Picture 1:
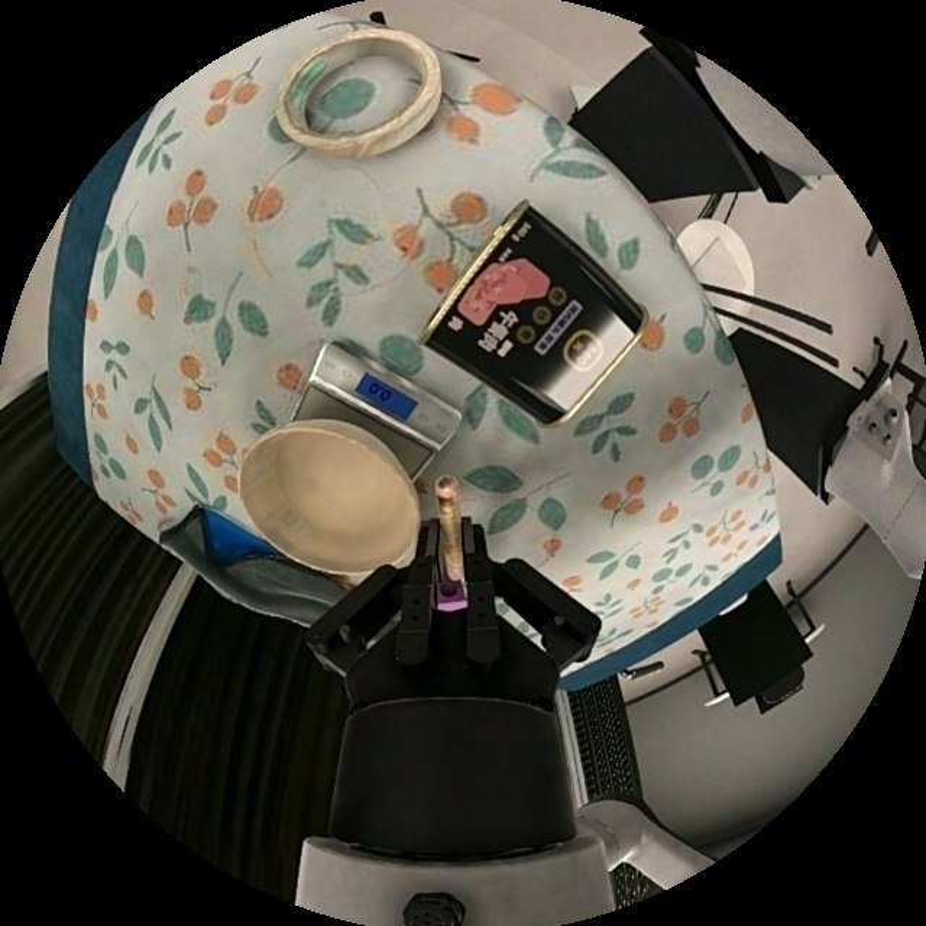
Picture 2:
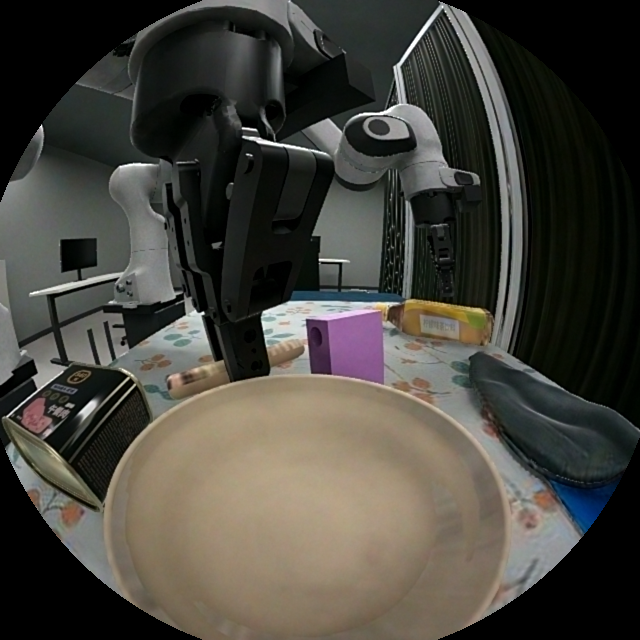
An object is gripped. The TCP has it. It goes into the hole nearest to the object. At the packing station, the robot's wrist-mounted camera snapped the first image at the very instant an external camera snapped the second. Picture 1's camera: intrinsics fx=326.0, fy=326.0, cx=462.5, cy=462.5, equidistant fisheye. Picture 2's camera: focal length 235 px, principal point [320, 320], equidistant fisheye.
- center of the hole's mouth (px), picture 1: [448, 589]
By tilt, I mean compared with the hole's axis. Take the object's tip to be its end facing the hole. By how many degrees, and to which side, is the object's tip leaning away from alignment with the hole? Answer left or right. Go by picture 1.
10 degrees, right
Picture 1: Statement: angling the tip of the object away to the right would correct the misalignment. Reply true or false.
false
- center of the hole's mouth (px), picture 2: [316, 336]
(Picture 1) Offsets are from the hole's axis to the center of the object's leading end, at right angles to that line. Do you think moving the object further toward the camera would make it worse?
No
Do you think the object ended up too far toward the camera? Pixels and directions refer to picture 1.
No
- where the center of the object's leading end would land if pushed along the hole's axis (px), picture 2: [311, 343]
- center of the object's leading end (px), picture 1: [456, 575]
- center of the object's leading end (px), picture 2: [300, 346]
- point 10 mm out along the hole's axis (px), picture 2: [303, 339]
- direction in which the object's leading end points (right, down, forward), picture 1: [0.05, 0.83, 0.56]
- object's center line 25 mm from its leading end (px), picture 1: [454, 552]
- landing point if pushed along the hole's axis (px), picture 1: [455, 582]
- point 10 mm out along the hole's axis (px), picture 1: [449, 581]
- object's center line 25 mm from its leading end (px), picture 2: [268, 357]
